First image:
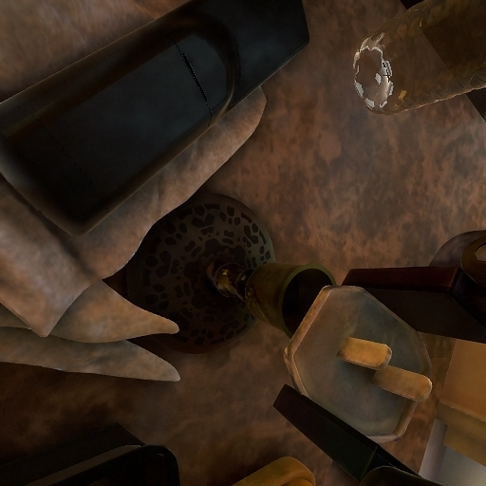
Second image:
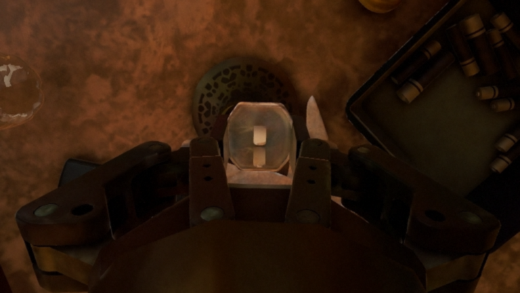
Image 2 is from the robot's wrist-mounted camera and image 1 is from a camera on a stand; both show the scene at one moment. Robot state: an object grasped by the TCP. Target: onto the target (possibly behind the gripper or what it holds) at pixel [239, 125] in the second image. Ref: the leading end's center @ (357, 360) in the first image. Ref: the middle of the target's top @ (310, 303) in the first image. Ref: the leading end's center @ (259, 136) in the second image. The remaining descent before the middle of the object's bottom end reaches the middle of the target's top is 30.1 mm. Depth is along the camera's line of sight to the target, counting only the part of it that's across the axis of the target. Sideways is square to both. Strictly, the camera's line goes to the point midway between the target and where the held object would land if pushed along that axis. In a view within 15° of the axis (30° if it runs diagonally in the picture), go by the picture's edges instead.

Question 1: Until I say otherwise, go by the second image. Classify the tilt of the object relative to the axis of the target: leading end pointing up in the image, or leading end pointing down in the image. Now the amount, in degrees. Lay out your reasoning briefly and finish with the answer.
Leading end at (259, 136)
10 mm back along its center line: (259, 146)
If it were straight, that would be at (259, 140)
The difference has a component of 6.3 px down in the image
At about 1.95 px/mm, that's 6.3 / 1.95 = 3.2 mm
Its tail end leans asin(3.2 / 10) = 19° that way, so its leading end points up in the image
Final answer: Up, 19 deg
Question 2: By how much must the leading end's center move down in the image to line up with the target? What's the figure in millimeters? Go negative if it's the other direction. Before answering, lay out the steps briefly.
Leading end at (259, 136), target at (239, 125)
Gap along the axis ≈ 30.1 mm
Pushed straight on, it lands at (260, 128)
Its miss has a component of 3.6 px down in the image
Scale that way ≈ 1.6 px/mm
Offset = 3.6 / 1.6 = 2.2 mm
Final answer: -2.2
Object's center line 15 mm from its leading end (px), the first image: (395, 371)
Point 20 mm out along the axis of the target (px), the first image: (353, 316)
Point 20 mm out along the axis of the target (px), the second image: (236, 129)
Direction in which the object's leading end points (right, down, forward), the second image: [0.01, -0.50, 0.86]
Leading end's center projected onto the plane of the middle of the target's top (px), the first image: (288, 330)
